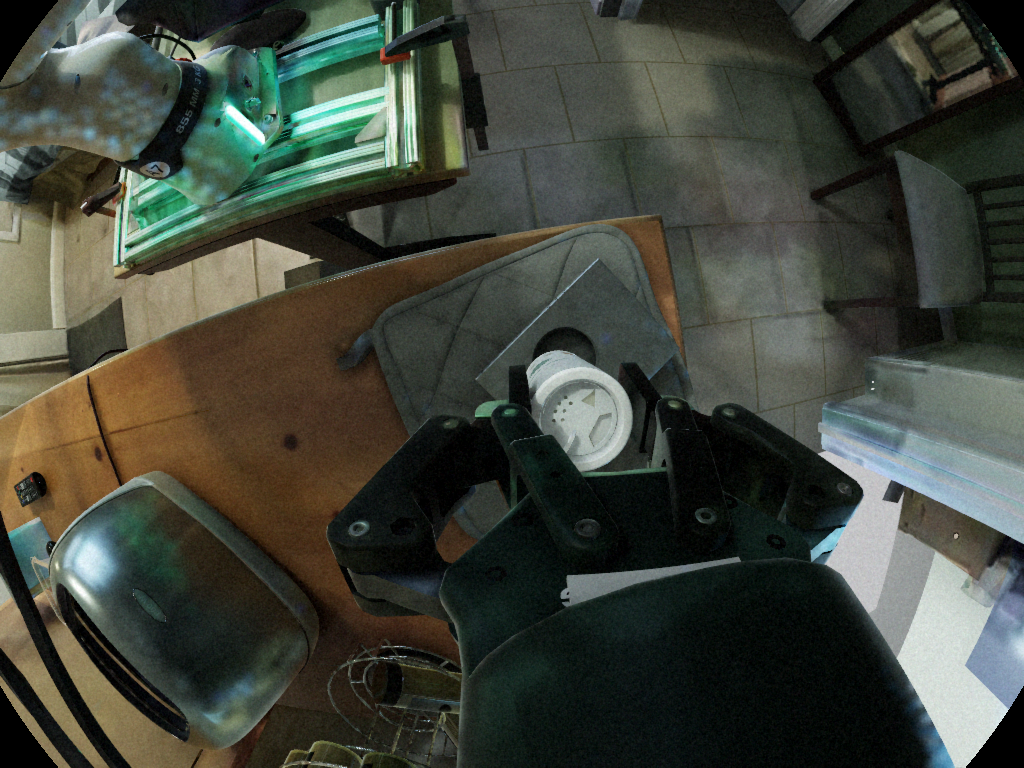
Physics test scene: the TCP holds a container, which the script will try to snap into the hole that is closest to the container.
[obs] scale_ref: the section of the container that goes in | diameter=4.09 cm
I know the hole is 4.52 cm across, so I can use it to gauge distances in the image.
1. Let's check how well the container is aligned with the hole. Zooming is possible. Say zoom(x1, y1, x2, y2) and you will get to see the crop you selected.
zoom(480, 280, 650, 450)
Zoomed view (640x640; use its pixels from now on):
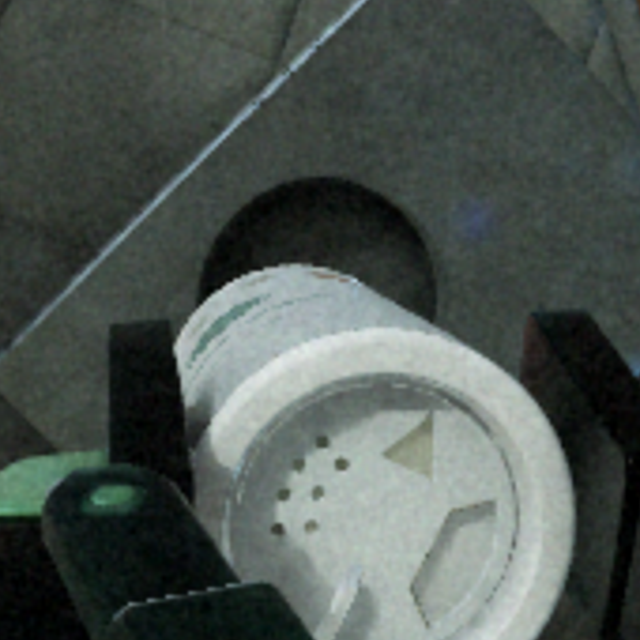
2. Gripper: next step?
Shift the container 8.1 mm right and 11.4 mm up in the image. Then guide it straight in.
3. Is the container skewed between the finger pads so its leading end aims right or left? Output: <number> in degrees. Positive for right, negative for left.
+1
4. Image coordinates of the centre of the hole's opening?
x=325, y=305
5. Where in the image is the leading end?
x=294, y=394
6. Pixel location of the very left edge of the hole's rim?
x=196, y=304
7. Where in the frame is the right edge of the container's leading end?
x=422, y=395
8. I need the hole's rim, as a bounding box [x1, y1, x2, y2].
[196, 176, 450, 432]
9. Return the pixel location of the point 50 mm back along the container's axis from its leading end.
x=334, y=462
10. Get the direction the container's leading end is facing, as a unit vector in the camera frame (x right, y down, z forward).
[0.01, -0.17, 0.99]
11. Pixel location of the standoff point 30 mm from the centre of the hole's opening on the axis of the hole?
x=347, y=323
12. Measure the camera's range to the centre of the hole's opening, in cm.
27.2 cm
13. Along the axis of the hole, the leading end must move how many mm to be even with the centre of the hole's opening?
Can't tell exactly when looking along the axis: about 20 to 48 mm. A side view would settle it.
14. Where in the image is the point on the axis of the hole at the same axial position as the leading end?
x=347, y=323
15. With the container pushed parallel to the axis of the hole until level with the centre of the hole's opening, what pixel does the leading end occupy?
x=278, y=369
